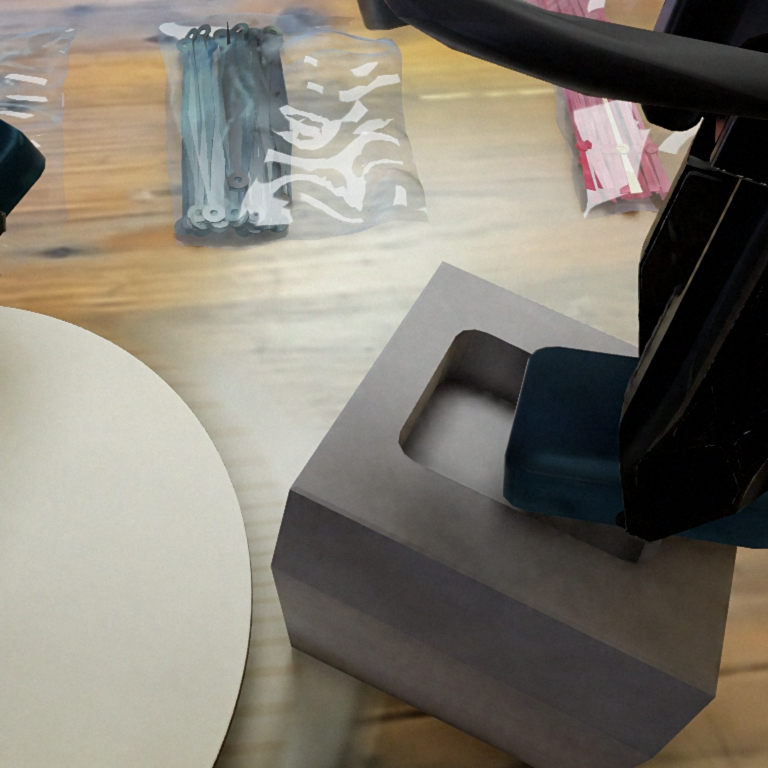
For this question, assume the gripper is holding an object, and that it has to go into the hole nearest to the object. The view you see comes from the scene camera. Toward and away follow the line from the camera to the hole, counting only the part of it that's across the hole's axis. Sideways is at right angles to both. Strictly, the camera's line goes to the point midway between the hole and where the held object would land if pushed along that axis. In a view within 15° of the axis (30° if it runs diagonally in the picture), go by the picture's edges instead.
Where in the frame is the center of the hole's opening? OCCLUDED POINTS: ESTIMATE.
[555, 438]

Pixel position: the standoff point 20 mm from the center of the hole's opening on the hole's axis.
[587, 379]

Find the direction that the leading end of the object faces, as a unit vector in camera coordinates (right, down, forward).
[0.02, 0.80, 0.60]

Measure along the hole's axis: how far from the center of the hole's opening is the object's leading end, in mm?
11 mm

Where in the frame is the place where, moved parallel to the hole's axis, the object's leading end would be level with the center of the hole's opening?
[630, 489]

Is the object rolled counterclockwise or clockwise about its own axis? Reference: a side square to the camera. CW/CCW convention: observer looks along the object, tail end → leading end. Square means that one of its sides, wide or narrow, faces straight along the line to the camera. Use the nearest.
Counterclockwise

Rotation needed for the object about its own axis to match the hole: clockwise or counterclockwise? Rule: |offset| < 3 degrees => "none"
Clockwise

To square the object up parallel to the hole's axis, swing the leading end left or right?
Left

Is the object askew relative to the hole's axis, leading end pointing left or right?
Right

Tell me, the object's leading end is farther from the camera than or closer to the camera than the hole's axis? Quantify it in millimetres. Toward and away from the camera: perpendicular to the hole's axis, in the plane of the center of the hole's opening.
Closer, 2 mm

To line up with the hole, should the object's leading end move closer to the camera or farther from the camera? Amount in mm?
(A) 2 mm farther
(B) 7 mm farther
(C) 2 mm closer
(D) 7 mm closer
A
